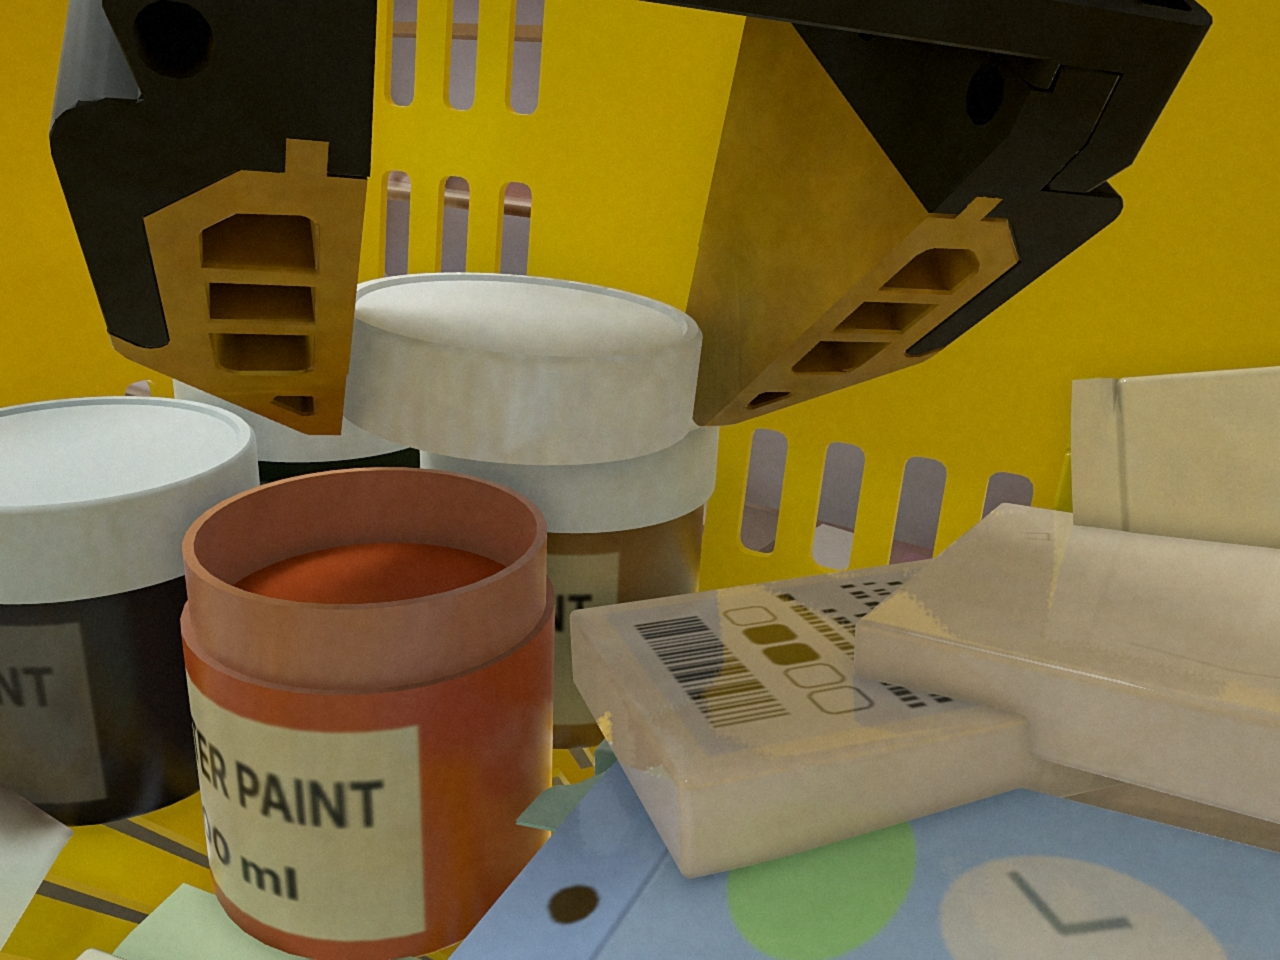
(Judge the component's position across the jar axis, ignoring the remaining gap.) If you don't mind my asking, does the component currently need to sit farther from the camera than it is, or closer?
closer

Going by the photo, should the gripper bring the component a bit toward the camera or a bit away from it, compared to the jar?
A bit toward the camera, 19.7 mm.

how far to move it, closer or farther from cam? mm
closer, 19.7 mm

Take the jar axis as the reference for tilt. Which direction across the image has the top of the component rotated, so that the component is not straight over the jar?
Right

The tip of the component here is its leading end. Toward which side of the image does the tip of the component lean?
Left

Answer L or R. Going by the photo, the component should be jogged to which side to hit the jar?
L

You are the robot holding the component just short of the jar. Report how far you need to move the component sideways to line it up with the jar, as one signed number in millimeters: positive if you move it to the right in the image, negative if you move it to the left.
-21.2 mm

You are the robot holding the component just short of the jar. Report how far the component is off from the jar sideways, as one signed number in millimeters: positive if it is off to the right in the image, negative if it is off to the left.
+21.2 mm
